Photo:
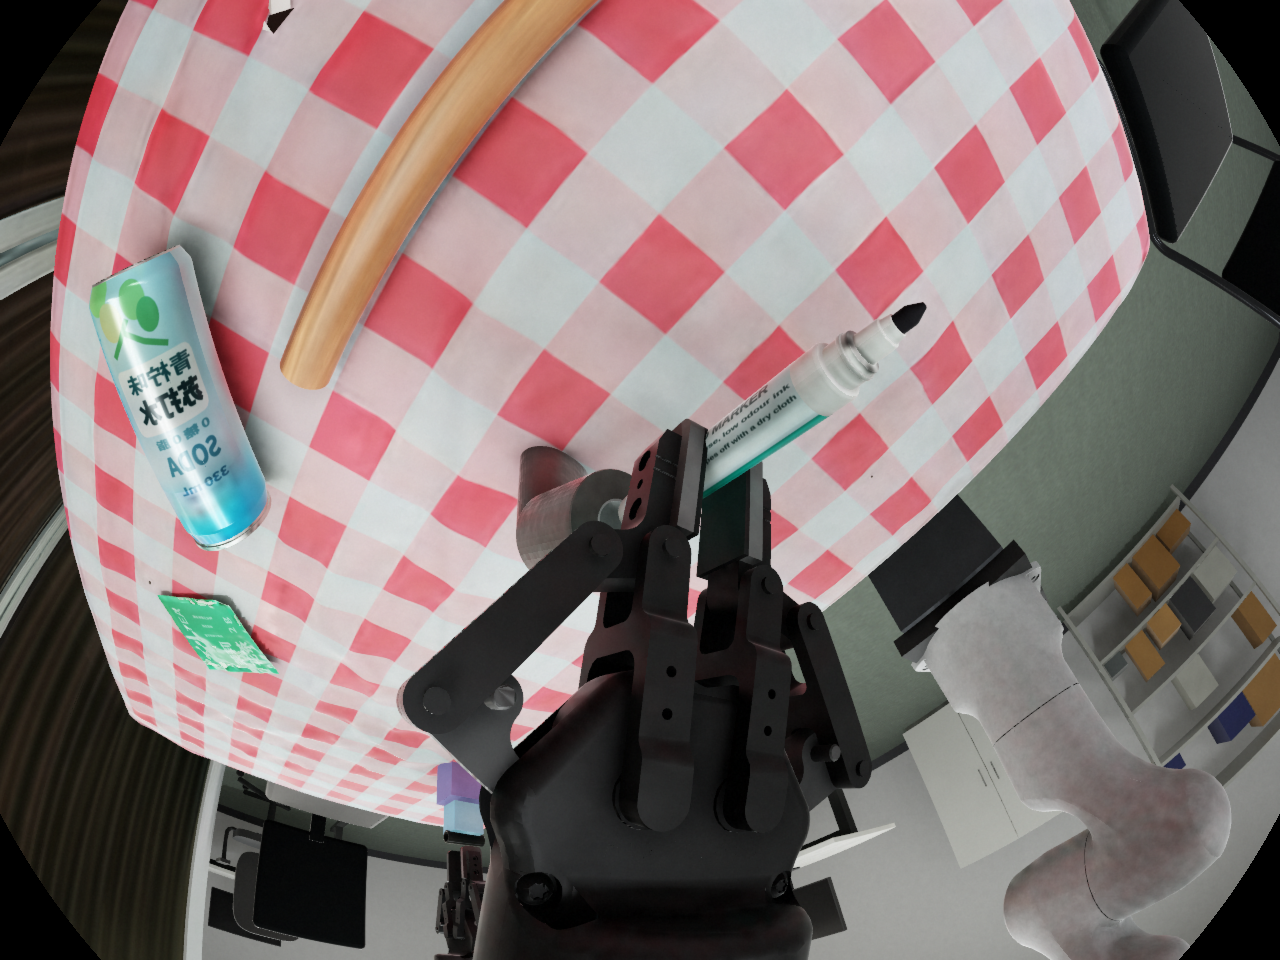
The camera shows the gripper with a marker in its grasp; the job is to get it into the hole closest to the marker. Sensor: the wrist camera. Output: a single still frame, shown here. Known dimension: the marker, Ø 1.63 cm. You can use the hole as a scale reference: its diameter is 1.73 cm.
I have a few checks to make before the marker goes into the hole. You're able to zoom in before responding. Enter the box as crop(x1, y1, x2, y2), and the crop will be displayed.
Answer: crop(560, 390, 790, 620)
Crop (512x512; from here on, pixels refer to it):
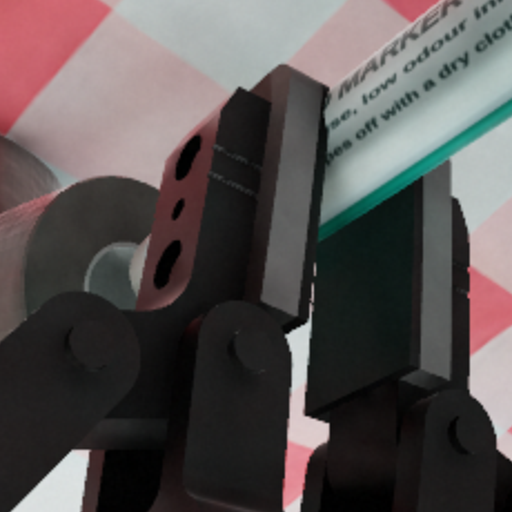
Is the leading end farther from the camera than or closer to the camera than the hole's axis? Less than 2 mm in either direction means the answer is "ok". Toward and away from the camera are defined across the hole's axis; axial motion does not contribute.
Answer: farther
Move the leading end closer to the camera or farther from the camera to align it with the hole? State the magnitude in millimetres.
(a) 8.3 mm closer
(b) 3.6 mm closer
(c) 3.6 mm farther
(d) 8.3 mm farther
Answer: b
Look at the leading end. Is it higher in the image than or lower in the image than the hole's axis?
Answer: higher
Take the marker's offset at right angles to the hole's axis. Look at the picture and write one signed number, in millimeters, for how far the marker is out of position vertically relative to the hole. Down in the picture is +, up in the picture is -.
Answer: -1.0 mm
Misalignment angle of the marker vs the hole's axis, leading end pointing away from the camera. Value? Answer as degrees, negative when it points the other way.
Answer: 4.8
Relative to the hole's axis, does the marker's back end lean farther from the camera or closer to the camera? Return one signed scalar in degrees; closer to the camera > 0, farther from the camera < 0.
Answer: 4.8
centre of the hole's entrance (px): [130, 296]
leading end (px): [167, 281]
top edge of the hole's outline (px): [117, 247]
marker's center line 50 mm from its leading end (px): [347, 152]
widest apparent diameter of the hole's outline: 101 px
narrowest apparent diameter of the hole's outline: 80 px
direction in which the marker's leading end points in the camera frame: [-0.49, 0.40, 0.77]
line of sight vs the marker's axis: 36.6°
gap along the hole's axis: 6.3 mm
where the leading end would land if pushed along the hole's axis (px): [144, 286]
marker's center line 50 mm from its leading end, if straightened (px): [393, 222]
